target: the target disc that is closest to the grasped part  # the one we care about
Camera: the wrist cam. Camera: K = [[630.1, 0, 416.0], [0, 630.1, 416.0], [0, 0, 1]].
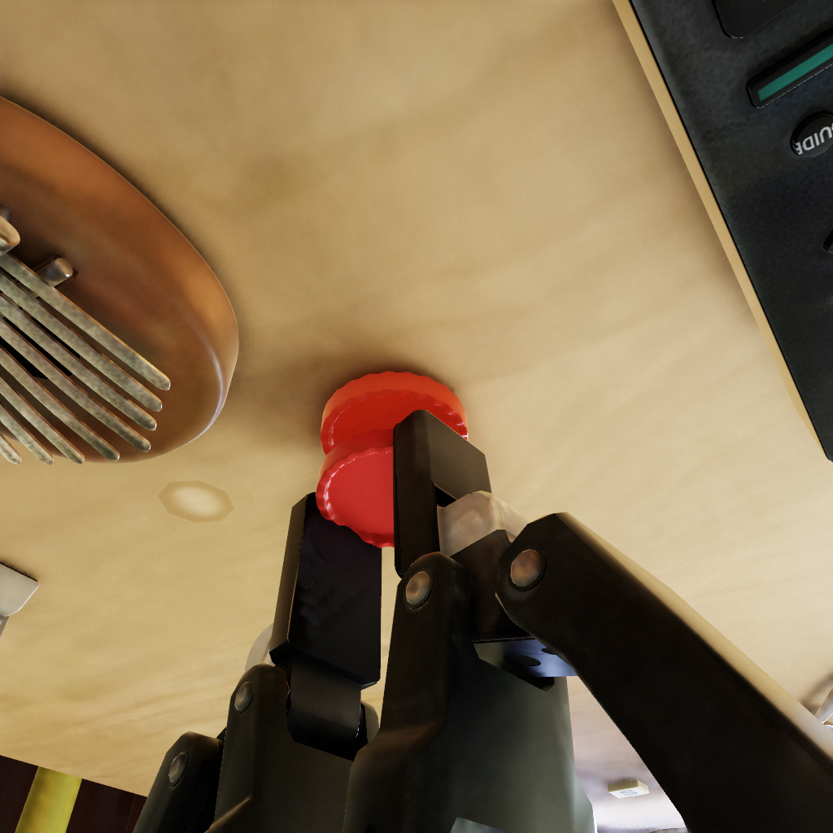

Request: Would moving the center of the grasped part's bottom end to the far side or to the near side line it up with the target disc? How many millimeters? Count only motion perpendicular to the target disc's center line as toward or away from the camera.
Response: near side, 7.9 mm
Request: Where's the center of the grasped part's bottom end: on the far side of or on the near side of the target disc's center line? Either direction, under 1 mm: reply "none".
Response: far side
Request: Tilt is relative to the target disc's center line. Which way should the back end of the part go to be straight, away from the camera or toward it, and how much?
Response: Away from the camera, 6 degrees.
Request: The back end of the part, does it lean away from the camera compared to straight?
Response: No
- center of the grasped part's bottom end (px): (391, 481)
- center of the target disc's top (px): (394, 443)
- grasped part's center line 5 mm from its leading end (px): (391, 498)
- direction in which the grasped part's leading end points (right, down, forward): [-0.01, -0.65, 0.76]
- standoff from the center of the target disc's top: 4.1 mm
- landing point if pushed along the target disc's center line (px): (391, 466)
